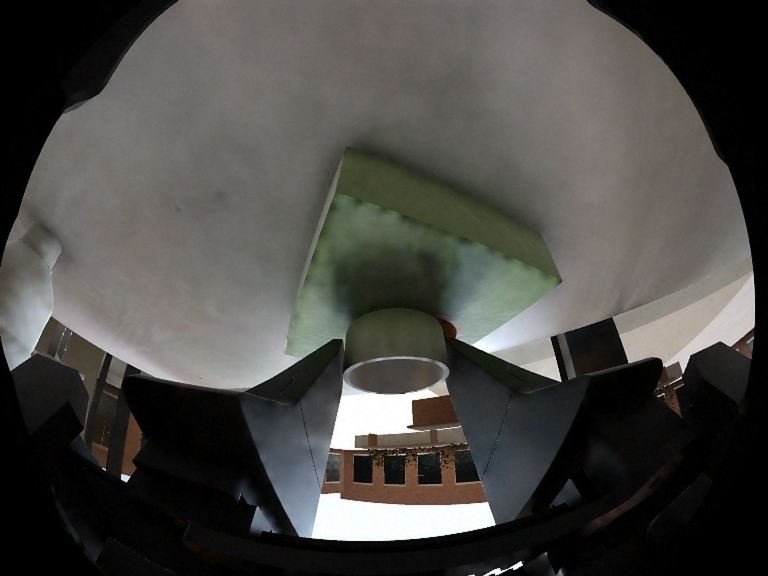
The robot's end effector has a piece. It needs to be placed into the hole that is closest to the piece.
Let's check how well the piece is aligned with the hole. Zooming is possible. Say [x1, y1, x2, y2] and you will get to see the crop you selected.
[320, 210, 530, 420]
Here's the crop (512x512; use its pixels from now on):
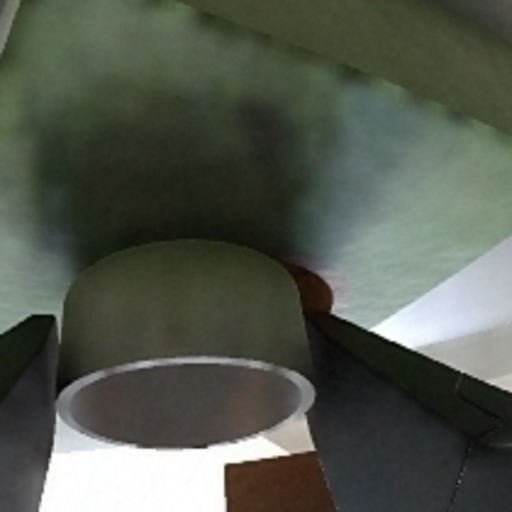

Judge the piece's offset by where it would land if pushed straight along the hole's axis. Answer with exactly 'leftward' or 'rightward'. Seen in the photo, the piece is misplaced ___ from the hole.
leftward

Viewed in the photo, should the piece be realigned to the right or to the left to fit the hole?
Right

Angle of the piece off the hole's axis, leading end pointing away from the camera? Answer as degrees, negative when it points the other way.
3

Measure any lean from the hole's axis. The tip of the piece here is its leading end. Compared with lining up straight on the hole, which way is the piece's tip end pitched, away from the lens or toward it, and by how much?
Away from the lens, 3°

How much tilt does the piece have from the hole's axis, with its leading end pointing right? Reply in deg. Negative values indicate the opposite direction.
-1

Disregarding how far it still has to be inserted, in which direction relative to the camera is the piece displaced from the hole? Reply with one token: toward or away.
toward

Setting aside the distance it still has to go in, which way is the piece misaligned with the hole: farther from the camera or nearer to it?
Nearer

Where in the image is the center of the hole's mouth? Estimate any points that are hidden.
[217, 315]

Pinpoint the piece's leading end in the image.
[181, 300]

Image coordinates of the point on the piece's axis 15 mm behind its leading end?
[185, 385]

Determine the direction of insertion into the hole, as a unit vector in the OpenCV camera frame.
[0.00, -0.81, 0.58]

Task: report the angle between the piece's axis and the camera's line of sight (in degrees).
60 degrees

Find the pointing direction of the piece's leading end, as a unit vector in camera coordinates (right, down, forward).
[-0.01, -0.78, 0.63]

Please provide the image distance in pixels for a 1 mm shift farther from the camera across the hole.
2.4

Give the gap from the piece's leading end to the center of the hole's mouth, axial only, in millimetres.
1.1 mm

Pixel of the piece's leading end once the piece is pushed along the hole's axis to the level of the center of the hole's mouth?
[181, 293]

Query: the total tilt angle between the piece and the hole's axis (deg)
3 degrees
